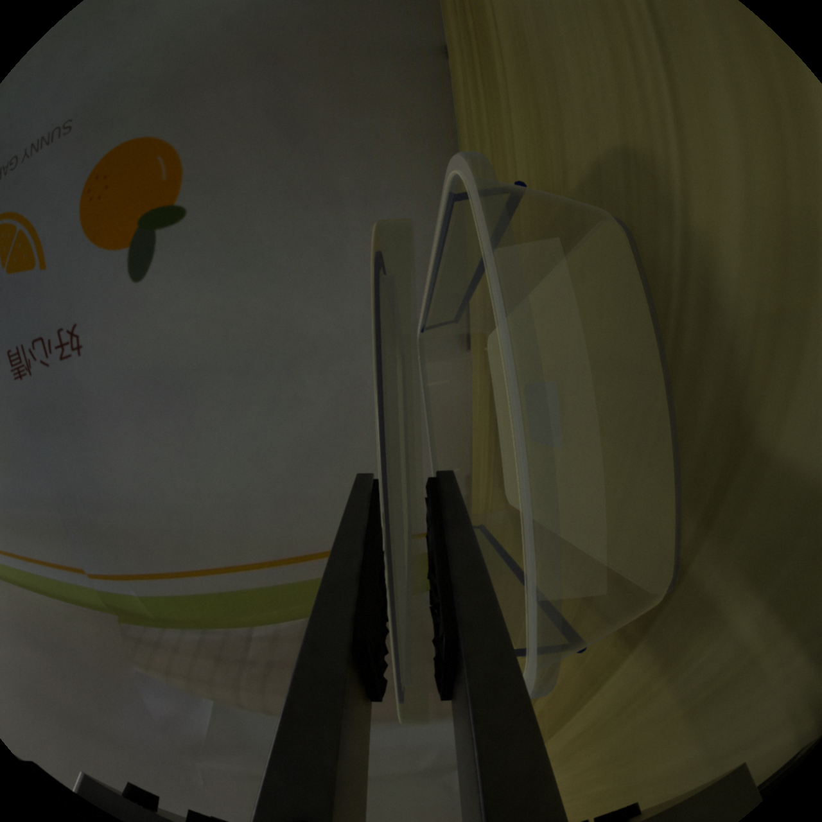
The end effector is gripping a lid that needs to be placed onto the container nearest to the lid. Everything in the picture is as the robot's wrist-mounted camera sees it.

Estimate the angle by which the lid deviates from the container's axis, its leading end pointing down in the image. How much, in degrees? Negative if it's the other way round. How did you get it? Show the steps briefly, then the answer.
Leading end at (417, 463)
10 mm back along its center line: (395, 464)
If it were straight, that would be at (395, 466)
The difference has a component of 1.7 px up in the image
At about 2.17 px/mm, that's 1.7 / 2.17 = 0.8 mm
Its rear end leans asin(0.8 / 10) = 5° that way, so its leading end points down in the image
Final answer: 5
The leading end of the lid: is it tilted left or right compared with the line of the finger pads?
right
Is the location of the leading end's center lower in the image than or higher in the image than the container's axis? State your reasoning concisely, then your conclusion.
Leading end at (417, 463), container at (445, 427)
Gap along the axis ≈ 15.2 mm
Pushed straight on, it lands at (449, 459)
Its miss has a component of 32.4 px down in the image
Scale that way ≈ 2.14 px/mm
Offset = 32.4 / 2.14 = 15.1 mm
Final answer: lower
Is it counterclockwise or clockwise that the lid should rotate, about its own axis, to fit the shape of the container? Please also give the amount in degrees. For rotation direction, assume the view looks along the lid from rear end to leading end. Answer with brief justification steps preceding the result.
Across its leading end, its midline runs from (411, 303) to (421, 603)
Matched to the container, that would run from (411, 307) to (422, 610)
So it's rolled about 5° clockwise
Final answer: counterclockwise, 5°
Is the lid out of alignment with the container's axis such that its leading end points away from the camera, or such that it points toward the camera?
toward
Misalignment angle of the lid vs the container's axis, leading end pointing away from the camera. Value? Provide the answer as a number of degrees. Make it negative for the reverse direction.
-2
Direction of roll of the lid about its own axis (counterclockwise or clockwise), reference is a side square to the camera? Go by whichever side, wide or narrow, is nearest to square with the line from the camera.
clockwise
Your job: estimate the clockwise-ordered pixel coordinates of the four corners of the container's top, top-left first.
(457, 104), (534, 738), (437, 523), (415, 337)
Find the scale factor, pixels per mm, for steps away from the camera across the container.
0.3
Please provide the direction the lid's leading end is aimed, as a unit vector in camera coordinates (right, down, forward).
[1.00, -0.04, 0.00]
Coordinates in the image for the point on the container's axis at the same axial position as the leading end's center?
(413, 431)
